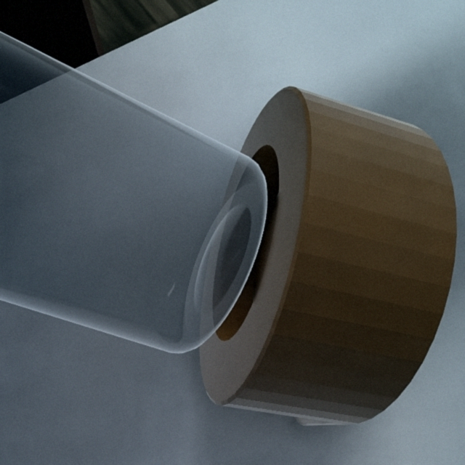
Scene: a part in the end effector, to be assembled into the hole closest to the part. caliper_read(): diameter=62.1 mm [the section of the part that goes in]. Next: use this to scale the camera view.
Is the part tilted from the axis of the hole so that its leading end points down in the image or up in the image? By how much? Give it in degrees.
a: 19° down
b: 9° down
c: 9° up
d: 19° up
b
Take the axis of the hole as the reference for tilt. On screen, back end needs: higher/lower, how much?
Lower, 9°
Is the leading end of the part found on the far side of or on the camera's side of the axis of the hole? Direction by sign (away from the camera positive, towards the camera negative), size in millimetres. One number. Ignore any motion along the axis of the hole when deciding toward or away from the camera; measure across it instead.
-5.4
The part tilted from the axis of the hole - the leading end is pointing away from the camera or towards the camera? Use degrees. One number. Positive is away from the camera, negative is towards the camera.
7
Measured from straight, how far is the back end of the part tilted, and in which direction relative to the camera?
7°, toward the camera
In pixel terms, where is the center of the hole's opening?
(240, 241)
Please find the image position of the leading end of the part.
(220, 257)
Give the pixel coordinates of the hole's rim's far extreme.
(221, 238)
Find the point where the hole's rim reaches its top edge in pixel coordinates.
(262, 146)
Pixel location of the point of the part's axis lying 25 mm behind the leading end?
(144, 226)
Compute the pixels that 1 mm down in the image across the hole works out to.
3.1
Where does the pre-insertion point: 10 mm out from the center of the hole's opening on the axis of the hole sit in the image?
(210, 234)
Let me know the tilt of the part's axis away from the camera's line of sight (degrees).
72
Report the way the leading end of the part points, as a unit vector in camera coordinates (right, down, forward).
[0.87, 0.37, 0.32]
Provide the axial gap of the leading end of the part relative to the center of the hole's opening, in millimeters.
6.4
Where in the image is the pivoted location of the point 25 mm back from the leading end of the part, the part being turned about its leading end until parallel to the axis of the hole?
(139, 239)
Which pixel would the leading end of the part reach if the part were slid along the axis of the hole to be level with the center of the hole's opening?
(240, 262)
